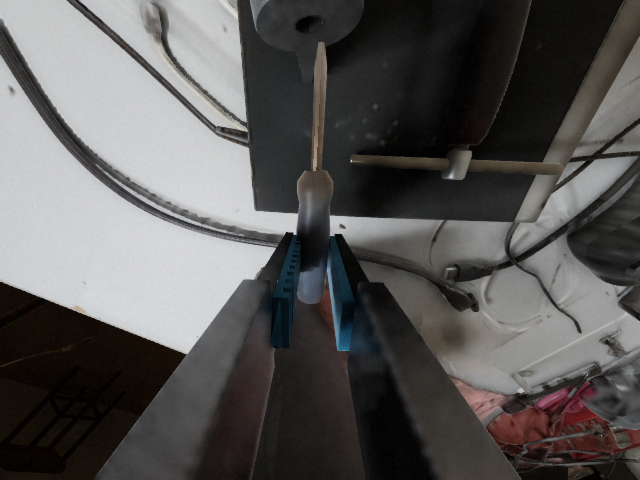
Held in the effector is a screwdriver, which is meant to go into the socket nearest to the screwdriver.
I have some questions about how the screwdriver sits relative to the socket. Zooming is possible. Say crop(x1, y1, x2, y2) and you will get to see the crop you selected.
crop(240, 0, 410, 170)
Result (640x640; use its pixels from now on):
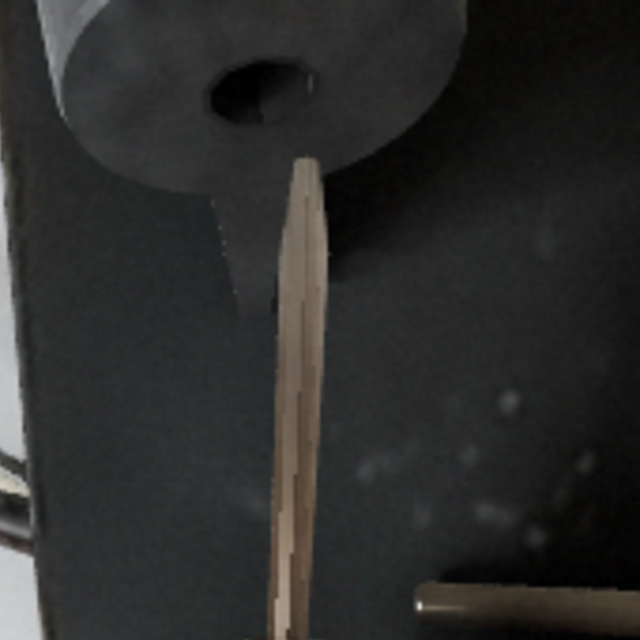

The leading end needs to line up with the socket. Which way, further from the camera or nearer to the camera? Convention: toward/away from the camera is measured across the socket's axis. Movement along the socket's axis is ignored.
Nearer

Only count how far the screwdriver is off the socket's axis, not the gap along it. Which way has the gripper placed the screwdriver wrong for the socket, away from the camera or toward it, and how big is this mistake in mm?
Away from the camera, 1.7 mm.

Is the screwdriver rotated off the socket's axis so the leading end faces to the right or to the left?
Right

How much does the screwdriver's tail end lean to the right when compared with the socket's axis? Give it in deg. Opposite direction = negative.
-10.2

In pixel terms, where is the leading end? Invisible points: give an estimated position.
[307, 155]

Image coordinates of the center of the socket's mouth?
[260, 94]

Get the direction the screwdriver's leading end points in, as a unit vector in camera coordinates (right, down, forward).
[0.05, -0.89, -0.45]

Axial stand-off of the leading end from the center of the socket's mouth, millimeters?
3.2 mm

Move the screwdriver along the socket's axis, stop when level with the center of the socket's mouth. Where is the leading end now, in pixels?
[302, 99]

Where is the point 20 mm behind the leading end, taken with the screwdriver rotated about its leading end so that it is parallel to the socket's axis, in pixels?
[335, 452]
